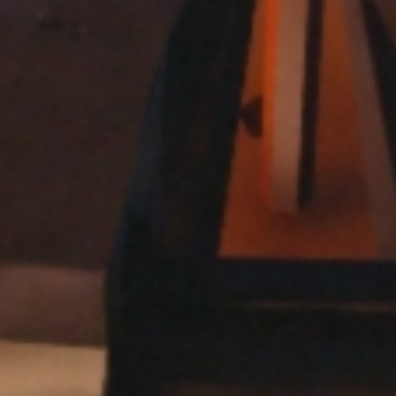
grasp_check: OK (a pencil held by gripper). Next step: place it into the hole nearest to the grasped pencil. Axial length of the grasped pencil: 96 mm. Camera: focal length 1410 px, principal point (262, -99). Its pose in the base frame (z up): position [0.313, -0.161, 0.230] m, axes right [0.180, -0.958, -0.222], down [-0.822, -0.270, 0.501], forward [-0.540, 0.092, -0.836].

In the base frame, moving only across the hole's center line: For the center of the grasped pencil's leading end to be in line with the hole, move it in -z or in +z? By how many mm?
-z, 16.5 mm
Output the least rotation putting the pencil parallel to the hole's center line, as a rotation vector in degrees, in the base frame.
[0, 1, -9]
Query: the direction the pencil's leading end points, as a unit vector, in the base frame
[-0.99, -0.15, -0.02]
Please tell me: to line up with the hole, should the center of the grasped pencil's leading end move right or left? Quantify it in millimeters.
left, 4.6 mm
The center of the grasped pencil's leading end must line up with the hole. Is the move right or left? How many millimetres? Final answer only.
left, 4.6 mm
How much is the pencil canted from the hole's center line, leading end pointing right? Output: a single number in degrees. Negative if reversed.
9
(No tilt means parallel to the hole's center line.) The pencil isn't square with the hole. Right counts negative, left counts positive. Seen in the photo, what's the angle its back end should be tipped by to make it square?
-9°
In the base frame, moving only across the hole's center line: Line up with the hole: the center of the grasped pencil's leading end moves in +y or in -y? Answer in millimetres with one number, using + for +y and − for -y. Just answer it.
5.3
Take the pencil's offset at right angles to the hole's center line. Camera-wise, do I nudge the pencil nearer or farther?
farther
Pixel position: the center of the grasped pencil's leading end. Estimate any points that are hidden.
(286, 197)
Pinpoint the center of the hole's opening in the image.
(271, 119)
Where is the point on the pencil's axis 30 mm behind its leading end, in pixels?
(296, 17)
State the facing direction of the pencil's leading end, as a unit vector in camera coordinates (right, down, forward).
[-0.03, 0.84, 0.54]
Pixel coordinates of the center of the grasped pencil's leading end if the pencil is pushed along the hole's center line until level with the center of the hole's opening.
(283, 208)
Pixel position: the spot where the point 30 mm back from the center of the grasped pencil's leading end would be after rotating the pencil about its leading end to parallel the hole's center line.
(332, 22)
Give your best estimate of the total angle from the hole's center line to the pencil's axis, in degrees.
9 degrees
